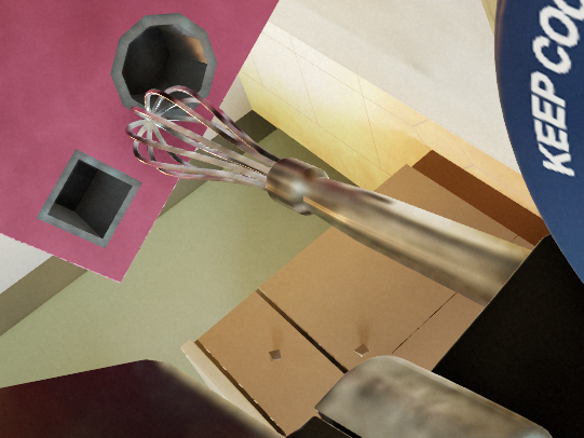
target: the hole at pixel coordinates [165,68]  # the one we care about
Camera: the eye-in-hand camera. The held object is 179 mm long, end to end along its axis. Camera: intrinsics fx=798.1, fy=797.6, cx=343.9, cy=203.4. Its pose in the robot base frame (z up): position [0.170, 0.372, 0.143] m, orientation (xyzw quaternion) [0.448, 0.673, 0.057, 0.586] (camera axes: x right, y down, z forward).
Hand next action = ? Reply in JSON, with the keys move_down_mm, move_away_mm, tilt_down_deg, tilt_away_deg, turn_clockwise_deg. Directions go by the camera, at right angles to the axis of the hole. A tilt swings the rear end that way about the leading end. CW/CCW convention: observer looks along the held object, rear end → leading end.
{"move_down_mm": -12.6, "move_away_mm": 5.1, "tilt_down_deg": 0, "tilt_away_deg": -5, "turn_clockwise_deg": 0}

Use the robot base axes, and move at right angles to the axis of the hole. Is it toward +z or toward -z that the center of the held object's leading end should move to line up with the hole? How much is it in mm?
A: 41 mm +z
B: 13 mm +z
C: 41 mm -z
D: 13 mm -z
D

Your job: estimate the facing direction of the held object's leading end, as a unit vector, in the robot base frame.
[0.43, -0.90, 0.06]

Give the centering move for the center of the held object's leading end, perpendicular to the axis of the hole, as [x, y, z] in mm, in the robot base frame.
[-2.6, -1.5, -13.3]

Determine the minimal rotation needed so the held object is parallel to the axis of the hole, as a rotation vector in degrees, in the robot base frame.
[3, 2, 4]

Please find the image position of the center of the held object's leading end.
(150, 119)

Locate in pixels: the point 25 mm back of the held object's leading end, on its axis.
(202, 143)

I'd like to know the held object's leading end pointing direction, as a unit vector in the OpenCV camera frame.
[-0.61, -0.27, 0.75]

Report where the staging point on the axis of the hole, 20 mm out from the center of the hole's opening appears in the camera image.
(197, 78)

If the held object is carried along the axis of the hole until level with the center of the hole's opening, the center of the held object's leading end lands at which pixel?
(128, 108)
